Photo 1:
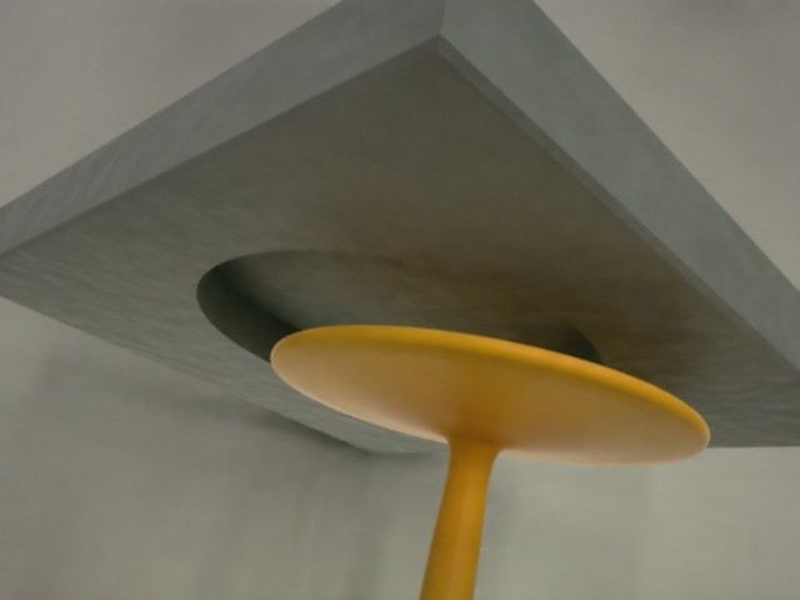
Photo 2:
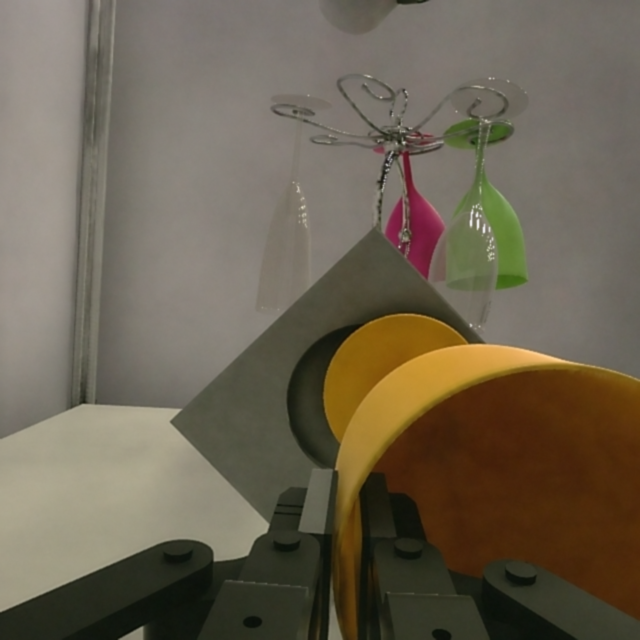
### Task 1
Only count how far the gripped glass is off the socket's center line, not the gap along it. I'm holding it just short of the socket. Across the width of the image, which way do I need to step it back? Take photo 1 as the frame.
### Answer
To the left.
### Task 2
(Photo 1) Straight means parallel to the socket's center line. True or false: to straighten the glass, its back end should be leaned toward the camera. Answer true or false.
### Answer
true
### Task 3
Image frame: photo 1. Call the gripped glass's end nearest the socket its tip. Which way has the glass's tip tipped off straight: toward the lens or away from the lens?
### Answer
Toward the lens, by 3.7°.
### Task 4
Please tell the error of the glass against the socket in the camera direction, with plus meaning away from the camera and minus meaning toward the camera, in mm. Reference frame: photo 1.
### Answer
-5.7 mm
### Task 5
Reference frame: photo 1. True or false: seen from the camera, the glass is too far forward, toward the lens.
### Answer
True
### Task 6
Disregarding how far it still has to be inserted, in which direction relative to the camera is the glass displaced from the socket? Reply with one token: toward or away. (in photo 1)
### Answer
toward
